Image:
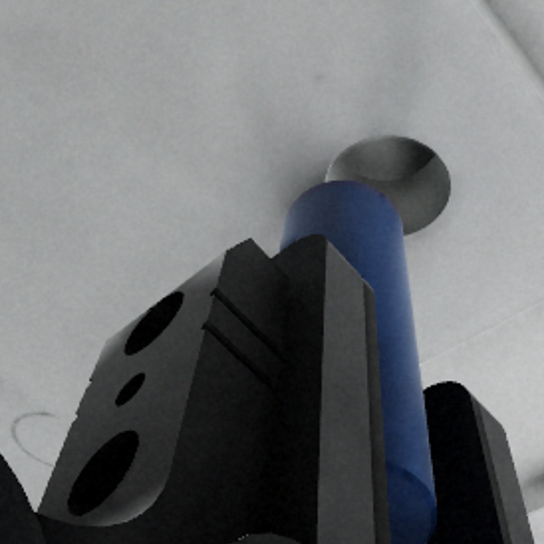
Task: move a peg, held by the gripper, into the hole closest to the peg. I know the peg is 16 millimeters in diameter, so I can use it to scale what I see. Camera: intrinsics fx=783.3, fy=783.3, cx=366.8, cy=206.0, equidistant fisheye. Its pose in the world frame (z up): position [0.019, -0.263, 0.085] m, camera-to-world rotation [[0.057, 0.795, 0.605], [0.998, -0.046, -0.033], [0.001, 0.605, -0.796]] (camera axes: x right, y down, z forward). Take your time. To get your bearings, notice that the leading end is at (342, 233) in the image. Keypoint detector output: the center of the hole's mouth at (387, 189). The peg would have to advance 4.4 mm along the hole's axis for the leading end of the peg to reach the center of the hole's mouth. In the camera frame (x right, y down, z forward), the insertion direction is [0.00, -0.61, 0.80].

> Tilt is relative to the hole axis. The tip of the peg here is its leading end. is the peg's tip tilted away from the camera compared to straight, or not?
yes

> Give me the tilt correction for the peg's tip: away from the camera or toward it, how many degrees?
Toward the camera, 11°

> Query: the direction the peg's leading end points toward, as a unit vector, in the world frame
[0.18, -0.03, -0.98]

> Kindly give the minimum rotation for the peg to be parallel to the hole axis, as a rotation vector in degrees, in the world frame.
[2, 11, 0]

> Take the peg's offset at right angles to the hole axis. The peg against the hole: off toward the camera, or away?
away

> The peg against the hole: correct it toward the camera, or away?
toward the camera

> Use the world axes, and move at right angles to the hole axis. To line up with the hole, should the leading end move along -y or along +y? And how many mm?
+y, 6.2 mm

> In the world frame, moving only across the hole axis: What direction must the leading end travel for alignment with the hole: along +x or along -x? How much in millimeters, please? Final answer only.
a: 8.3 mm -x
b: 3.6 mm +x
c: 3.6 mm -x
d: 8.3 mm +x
c

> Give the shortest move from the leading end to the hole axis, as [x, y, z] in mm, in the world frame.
[-3.6, 6.2, 0.0]

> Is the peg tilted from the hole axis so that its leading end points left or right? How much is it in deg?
Left, 1 deg
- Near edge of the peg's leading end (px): (341, 178)
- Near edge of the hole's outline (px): (388, 136)
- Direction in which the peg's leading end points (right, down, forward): [-0.02, -0.45, 0.89]
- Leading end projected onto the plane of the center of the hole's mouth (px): (343, 212)
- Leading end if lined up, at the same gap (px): (388, 209)
